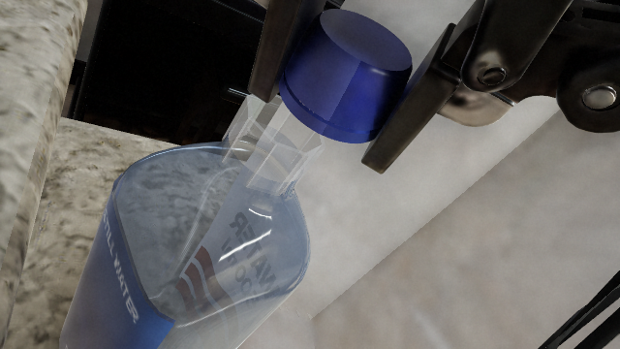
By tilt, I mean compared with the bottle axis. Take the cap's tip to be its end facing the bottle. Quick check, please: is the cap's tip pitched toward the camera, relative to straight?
No

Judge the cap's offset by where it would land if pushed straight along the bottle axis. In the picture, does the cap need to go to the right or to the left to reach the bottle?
It needs to go to the left.

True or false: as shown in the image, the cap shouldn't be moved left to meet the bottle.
False

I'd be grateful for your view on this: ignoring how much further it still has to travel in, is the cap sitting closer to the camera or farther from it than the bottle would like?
farther

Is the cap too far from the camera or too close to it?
Too far from the camera, by 5.7 mm.

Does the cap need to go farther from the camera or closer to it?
Closer to the camera, by 5.7 mm.

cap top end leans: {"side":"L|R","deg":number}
{"side":"L","deg":7}

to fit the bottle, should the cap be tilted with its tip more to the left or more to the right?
left

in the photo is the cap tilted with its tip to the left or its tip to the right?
right
